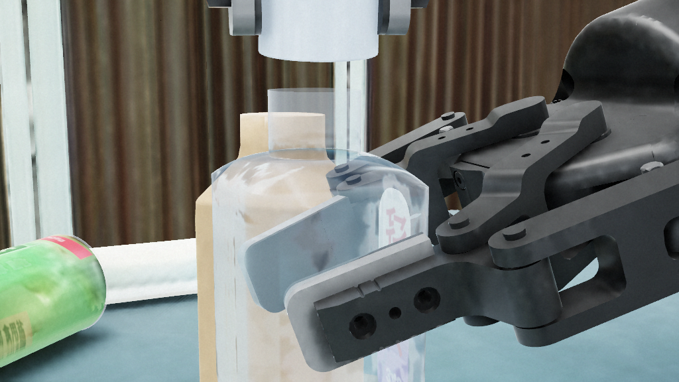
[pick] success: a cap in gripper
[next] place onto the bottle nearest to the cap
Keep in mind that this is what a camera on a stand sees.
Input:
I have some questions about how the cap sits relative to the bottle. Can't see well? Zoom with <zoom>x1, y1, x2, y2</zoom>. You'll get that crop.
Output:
<zoom>140, 0, 450, 310</zoom>
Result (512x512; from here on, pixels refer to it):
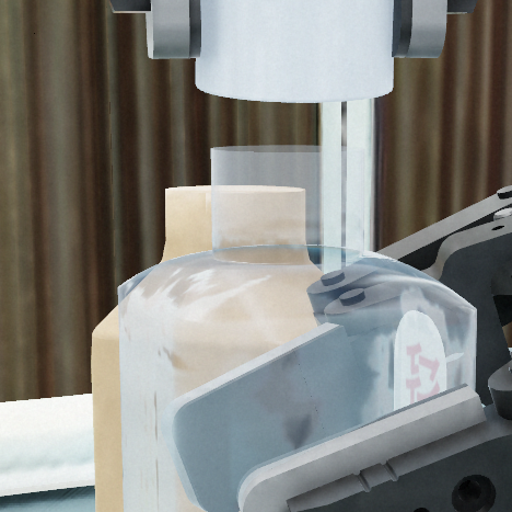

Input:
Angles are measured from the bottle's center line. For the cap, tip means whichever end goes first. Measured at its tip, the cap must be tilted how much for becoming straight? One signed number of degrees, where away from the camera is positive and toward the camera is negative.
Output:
-9°

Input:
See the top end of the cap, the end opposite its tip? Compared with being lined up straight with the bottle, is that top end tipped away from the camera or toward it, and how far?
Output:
Toward the camera, 9 degrees.

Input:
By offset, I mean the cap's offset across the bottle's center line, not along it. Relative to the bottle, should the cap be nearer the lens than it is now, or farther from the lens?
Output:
Farther

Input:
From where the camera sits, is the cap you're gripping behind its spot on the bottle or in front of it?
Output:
In front
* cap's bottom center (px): (294, 87)
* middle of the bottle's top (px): (287, 253)
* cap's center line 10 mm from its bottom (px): (295, 19)
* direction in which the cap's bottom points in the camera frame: [-0.02, 0.95, 0.31]
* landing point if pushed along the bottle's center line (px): (295, 259)
